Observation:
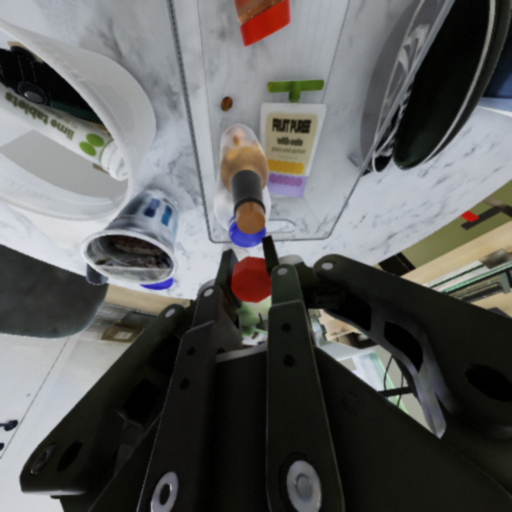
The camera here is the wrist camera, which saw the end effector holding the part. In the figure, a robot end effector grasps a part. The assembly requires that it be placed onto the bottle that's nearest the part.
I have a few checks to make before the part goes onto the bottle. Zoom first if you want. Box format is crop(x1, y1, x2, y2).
crop(200, 190, 320, 310)
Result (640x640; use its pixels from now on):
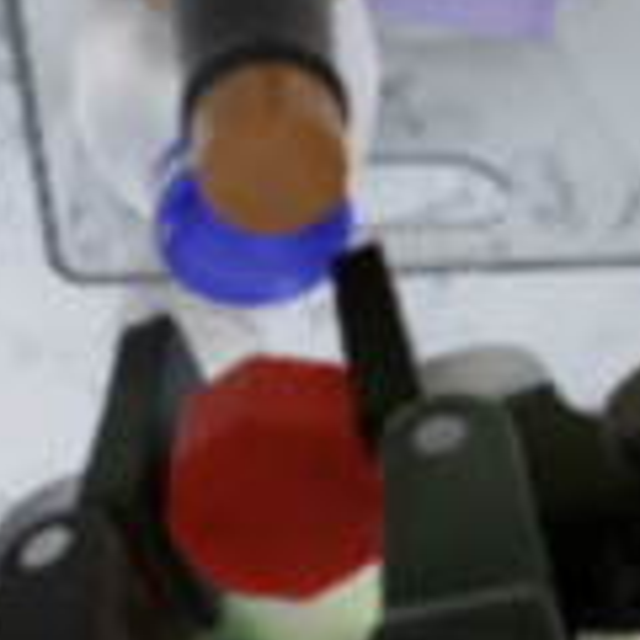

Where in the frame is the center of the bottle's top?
x=273, y=177

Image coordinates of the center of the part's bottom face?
x=282, y=445

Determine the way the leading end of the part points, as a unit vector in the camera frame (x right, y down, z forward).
[0.01, -0.44, 0.90]

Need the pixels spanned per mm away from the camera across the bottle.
6.1

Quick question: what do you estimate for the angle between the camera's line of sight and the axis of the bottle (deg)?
38°

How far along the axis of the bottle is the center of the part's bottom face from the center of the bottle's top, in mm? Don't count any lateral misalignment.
35 mm

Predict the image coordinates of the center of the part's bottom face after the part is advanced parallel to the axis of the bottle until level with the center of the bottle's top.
x=253, y=244

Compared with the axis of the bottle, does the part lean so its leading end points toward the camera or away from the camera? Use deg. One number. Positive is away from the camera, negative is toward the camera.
+23

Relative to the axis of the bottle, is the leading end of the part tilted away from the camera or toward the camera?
away

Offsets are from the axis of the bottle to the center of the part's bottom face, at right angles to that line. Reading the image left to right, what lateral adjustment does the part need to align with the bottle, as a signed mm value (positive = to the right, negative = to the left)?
+4 mm

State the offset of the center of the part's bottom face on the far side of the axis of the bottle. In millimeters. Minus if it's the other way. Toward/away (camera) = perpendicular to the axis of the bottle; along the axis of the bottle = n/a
+11

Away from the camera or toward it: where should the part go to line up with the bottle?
Toward it

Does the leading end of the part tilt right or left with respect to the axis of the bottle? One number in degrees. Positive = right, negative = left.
+5

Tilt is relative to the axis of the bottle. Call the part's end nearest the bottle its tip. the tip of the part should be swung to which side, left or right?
left
